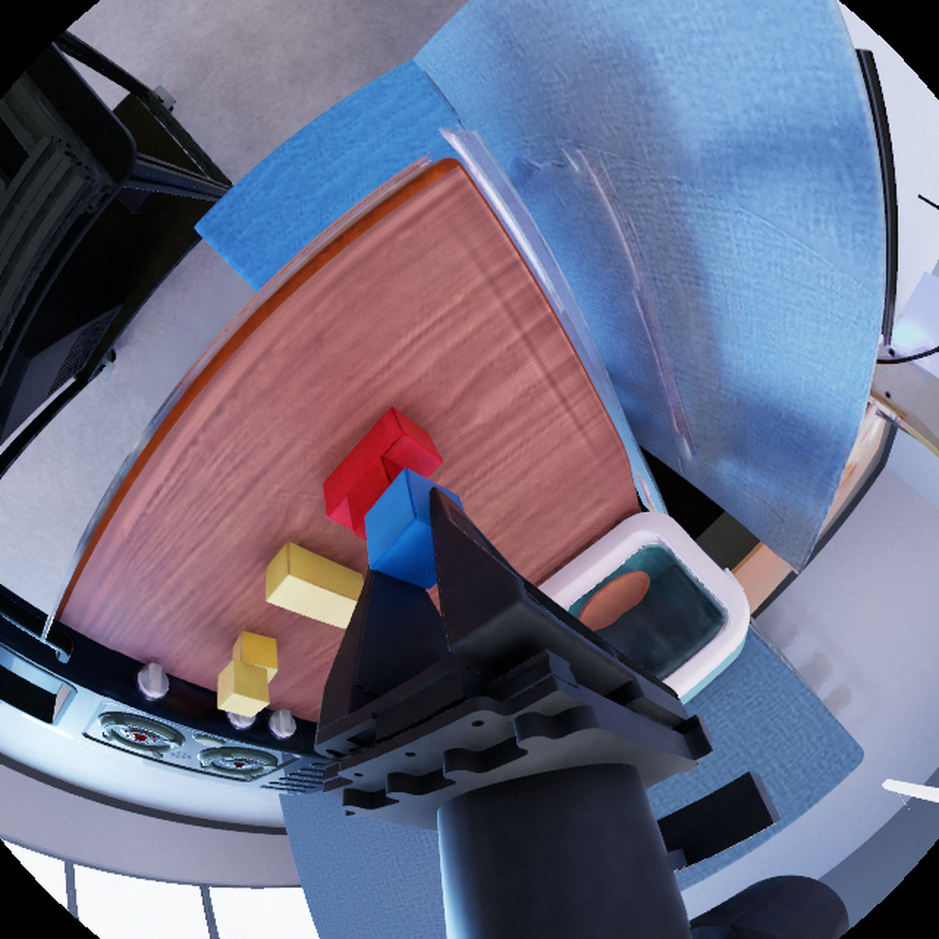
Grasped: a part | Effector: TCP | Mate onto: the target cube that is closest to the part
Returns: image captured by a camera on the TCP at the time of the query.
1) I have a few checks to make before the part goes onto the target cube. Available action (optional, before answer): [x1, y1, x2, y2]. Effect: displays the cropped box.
[300, 380, 530, 610]
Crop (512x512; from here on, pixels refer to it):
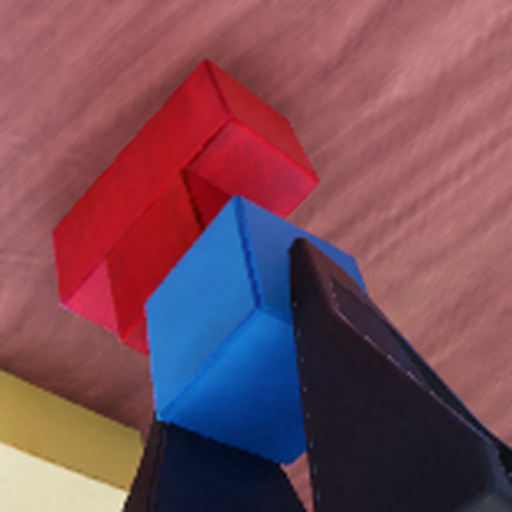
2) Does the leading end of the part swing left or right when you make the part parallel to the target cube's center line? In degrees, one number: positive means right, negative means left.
-5
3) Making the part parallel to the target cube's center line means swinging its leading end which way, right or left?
Left
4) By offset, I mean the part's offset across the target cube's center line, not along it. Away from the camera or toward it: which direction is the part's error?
Toward the camera.
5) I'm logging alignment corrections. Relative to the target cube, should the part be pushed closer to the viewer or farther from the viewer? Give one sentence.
It should be pushed farther from the viewer.
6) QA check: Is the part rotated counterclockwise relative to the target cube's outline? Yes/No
Yes
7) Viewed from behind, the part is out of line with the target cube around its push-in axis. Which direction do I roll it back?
Clockwise
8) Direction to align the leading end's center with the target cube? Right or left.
Left
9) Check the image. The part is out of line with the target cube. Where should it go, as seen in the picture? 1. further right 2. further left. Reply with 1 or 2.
2
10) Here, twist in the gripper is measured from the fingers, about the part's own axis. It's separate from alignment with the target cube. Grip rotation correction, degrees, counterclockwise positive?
-6°
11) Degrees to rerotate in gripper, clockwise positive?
+6°
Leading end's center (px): (249, 279)
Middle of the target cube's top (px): (219, 325)
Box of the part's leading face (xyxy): [141, 190, 357, 354]
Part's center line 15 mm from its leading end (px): (262, 335)
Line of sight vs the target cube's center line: 43 deg
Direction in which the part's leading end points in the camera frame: [-0.25, -0.58, 0.77]
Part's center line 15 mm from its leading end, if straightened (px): (269, 332)
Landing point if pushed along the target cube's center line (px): (241, 258)
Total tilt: 5 deg
